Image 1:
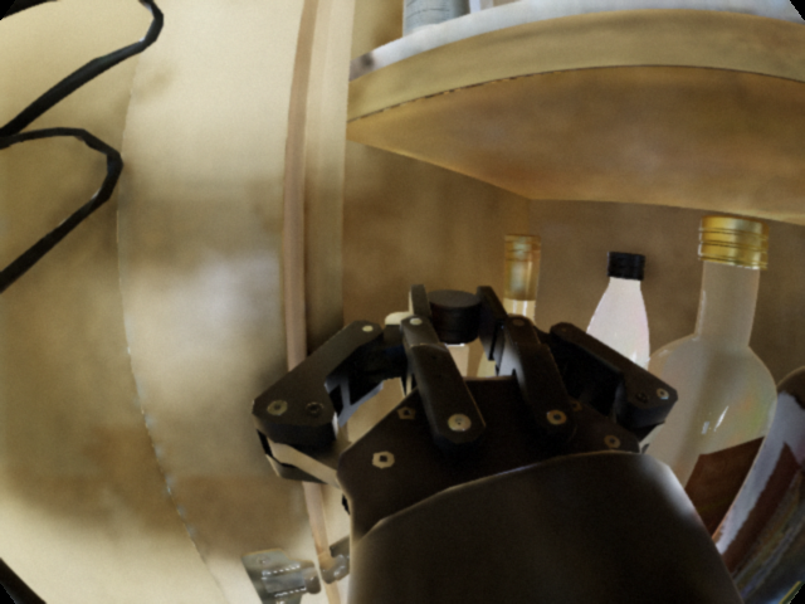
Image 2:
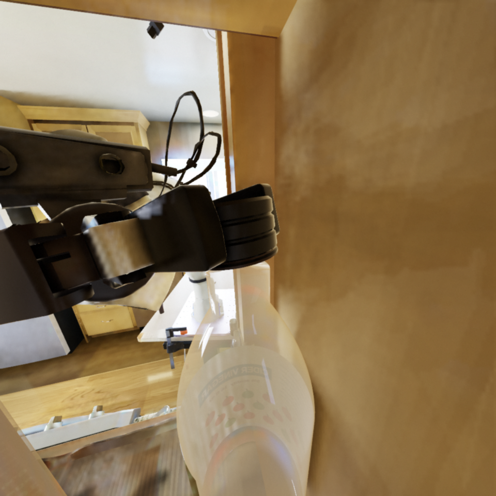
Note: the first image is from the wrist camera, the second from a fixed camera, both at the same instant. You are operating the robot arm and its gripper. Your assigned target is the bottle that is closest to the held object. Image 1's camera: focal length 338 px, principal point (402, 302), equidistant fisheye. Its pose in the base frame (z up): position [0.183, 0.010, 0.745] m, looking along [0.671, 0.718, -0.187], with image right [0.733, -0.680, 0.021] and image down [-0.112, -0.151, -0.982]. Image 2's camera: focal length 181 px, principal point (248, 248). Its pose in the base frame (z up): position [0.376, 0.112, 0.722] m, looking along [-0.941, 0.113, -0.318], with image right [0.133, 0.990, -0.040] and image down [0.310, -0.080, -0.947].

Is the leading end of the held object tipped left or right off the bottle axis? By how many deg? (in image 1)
1 degree left
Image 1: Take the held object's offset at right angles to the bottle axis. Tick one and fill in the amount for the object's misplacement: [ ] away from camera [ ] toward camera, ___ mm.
Away from camera, 2 mm
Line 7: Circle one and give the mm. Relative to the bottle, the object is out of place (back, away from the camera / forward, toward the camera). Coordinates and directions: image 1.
Back, away from the camera, 2 mm
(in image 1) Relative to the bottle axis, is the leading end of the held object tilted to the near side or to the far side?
Far side
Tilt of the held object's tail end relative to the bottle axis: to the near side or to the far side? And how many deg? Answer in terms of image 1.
8 degrees to the near side
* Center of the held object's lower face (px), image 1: (449, 332)
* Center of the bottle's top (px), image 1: (444, 346)
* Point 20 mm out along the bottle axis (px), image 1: (446, 307)
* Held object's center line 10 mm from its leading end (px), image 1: (451, 314)
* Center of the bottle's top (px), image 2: (237, 268)
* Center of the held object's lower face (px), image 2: (236, 255)
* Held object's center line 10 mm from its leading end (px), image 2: (232, 228)
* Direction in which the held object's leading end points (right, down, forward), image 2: [0.15, 0.96, 0.24]
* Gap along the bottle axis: 7 mm
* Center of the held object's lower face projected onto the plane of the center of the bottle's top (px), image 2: (238, 271)
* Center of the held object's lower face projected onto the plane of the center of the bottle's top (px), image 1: (448, 345)
